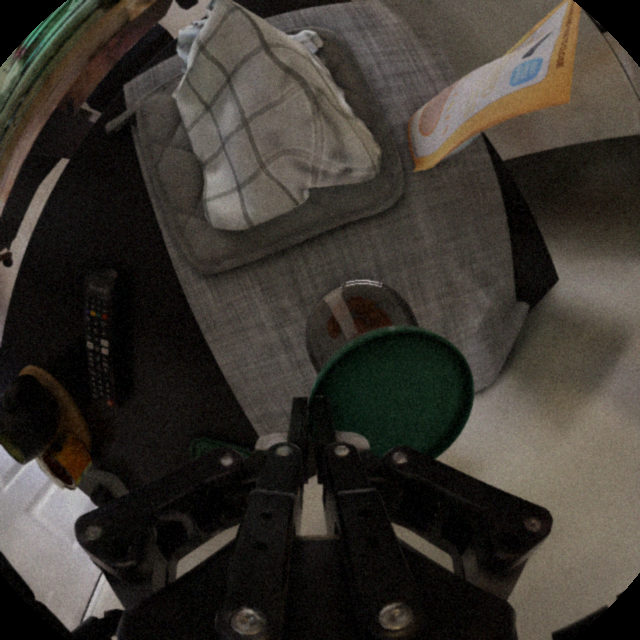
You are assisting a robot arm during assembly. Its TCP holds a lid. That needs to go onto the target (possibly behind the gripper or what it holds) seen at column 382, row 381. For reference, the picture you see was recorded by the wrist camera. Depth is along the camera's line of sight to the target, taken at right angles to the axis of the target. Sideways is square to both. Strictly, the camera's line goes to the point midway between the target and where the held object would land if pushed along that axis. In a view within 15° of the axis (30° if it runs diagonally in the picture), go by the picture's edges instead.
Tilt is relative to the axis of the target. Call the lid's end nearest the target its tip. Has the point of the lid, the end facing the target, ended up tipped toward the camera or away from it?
Away from it
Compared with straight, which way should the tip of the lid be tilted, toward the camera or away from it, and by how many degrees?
Toward the camera, 4°
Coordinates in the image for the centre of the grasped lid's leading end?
[393, 406]
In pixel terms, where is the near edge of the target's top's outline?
[359, 332]
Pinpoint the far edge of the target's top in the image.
[400, 420]
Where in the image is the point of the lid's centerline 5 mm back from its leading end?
[396, 411]
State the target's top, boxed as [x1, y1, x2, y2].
[323, 326, 436, 426]
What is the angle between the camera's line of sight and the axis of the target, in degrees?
34
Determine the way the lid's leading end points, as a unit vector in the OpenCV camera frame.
[-0.03, -0.24, 0.97]
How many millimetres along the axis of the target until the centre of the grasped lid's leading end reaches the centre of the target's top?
26 mm
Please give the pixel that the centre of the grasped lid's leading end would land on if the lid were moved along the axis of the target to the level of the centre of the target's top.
[382, 381]
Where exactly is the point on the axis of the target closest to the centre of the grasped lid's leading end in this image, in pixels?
[393, 406]
